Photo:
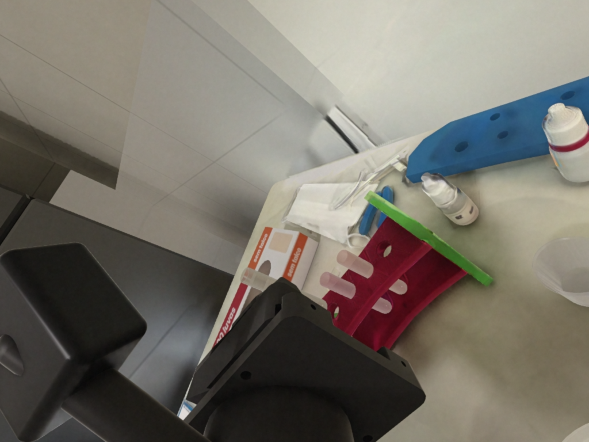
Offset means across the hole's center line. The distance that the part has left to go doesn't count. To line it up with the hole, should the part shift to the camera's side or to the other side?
the camera's side

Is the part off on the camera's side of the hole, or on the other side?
the other side

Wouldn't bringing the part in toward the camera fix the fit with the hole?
Yes
